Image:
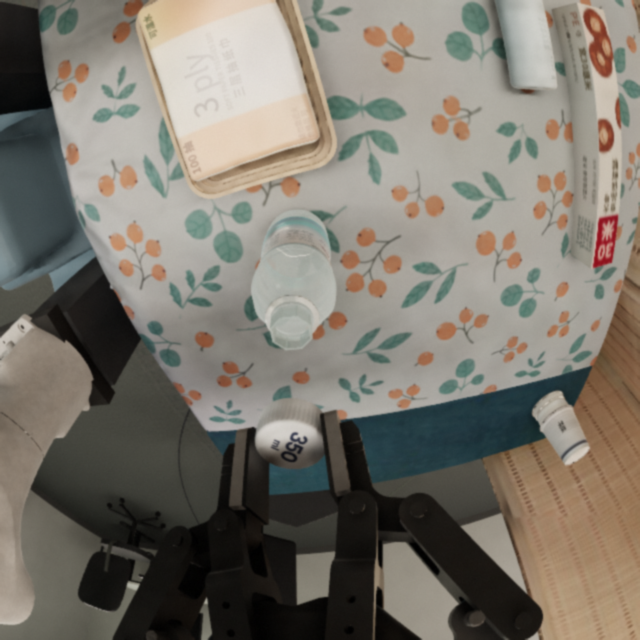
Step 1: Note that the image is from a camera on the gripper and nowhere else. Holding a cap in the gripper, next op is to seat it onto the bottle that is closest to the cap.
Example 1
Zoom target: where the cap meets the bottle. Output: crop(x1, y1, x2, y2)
crop(190, 300, 380, 490)
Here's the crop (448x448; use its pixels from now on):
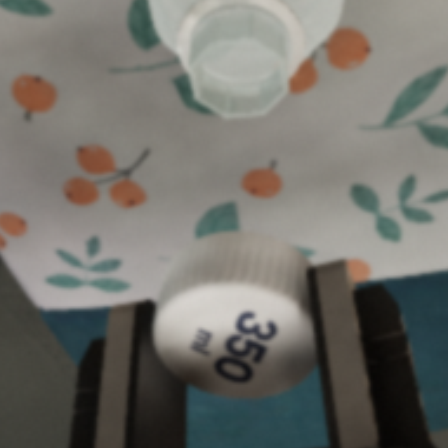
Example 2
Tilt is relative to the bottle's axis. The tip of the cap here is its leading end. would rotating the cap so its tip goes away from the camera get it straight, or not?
no
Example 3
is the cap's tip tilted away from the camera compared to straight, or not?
yes
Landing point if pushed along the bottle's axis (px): (248, 102)
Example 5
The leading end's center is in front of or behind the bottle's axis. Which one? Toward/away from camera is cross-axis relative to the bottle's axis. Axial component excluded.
Behind
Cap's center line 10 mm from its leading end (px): (238, 330)
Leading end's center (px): (242, 292)
